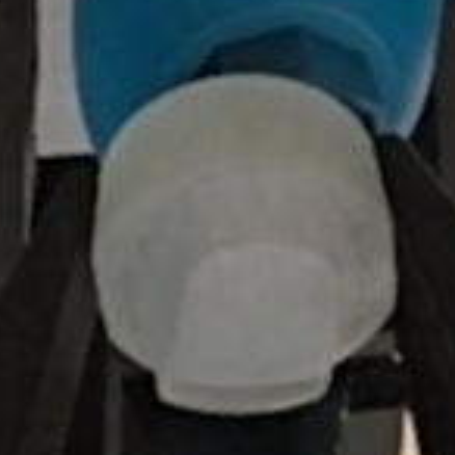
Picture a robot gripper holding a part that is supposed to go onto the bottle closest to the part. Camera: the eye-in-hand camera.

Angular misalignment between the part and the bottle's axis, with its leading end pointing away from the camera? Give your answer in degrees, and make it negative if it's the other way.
0
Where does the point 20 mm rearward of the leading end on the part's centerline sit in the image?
(251, 332)
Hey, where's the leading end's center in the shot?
(240, 186)
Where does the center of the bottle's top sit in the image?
(290, 166)
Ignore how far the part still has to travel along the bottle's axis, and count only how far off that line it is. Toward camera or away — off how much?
2.5 mm toward the camera.
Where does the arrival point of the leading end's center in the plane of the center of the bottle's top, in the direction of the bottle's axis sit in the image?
(236, 161)
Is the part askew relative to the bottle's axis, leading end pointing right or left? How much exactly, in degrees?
Right, 4 degrees
